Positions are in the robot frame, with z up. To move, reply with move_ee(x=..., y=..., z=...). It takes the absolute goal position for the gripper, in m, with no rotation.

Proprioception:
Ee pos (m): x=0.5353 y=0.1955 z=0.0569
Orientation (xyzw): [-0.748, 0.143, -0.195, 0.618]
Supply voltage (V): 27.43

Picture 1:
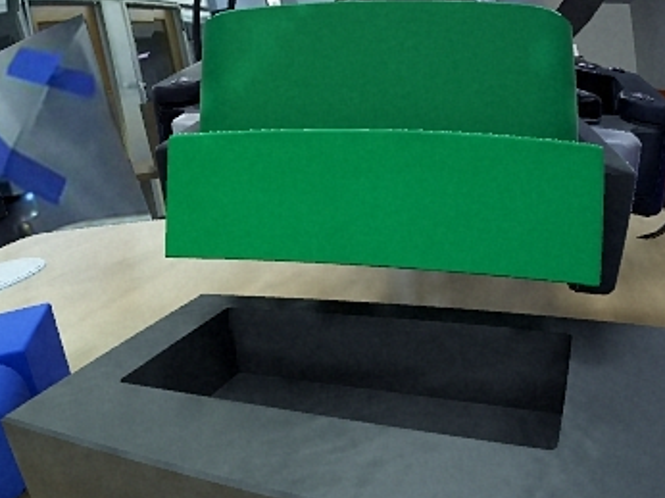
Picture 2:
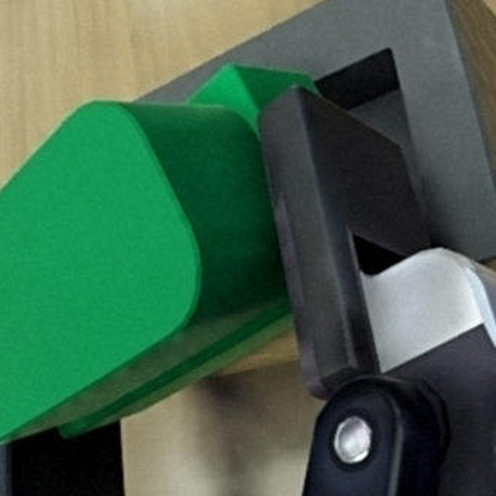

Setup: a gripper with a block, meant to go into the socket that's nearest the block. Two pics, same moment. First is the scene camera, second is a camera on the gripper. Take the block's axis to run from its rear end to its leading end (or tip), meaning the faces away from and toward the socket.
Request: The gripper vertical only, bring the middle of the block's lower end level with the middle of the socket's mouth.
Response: move_ee(x=0.5353, y=0.1955, z=0.0470)
